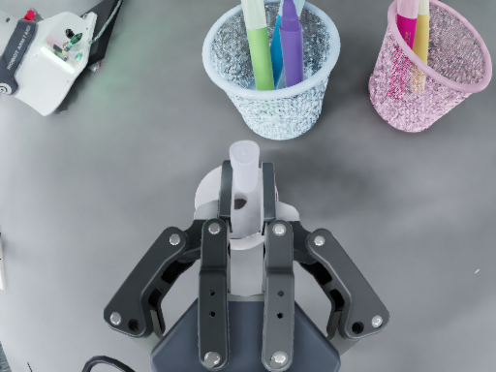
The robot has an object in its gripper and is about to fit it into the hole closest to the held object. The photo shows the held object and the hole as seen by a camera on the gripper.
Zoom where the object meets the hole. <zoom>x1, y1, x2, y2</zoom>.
<zoom>190, 110, 290, 210</zoom>
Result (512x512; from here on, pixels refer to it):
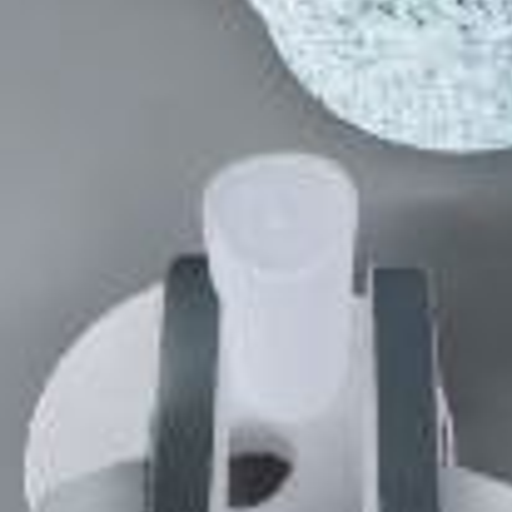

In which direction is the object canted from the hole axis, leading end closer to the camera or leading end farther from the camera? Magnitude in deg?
farther, 1.3 degrees

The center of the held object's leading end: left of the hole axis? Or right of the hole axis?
right

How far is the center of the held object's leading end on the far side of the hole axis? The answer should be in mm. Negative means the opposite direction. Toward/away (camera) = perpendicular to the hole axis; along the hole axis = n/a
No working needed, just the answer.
0.9

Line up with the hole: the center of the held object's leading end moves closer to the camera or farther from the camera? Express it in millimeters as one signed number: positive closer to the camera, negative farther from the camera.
0.9
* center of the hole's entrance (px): (237, 448)
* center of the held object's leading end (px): (286, 364)
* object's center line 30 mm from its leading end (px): (281, 232)
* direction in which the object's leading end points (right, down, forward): [0.01, 0.43, 0.90]
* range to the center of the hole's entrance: 16.8 cm
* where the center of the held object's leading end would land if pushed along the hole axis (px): (292, 434)
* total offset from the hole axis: 8.0 mm
